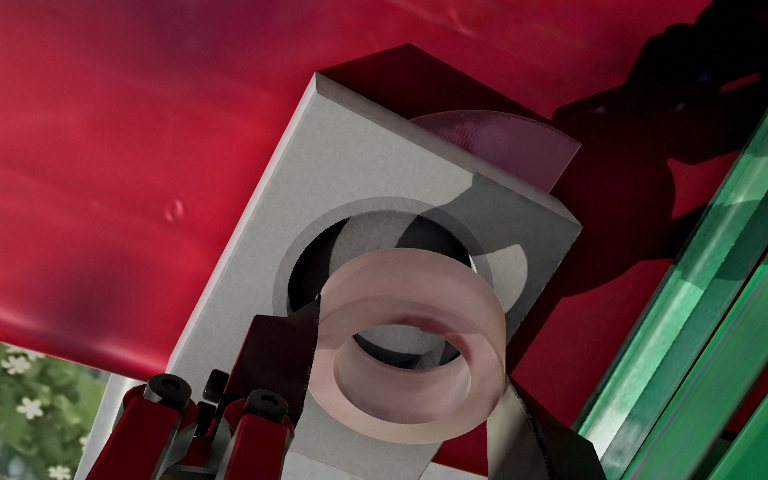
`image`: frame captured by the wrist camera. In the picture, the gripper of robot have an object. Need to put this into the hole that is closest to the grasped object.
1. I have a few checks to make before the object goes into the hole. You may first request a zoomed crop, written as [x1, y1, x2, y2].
[110, 10, 580, 480]
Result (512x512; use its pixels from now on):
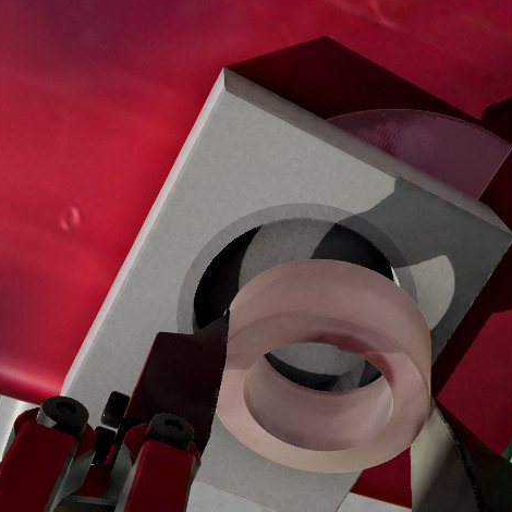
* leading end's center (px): x=326, y=341
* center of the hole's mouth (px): x=298, y=318
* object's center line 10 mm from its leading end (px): x=321, y=375
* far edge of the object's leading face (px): x=347, y=414
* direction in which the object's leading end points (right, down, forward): [0.13, -0.58, 0.81]
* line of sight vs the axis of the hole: 26°
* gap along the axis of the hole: 11 mm
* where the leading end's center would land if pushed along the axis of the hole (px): x=320, y=317
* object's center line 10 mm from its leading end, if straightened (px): x=332, y=365

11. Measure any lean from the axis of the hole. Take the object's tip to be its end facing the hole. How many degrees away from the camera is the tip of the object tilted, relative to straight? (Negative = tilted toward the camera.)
-12°

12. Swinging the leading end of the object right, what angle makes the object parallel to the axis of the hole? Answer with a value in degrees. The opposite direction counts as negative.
-15

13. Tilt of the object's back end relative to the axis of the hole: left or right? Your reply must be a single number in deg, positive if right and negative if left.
-15
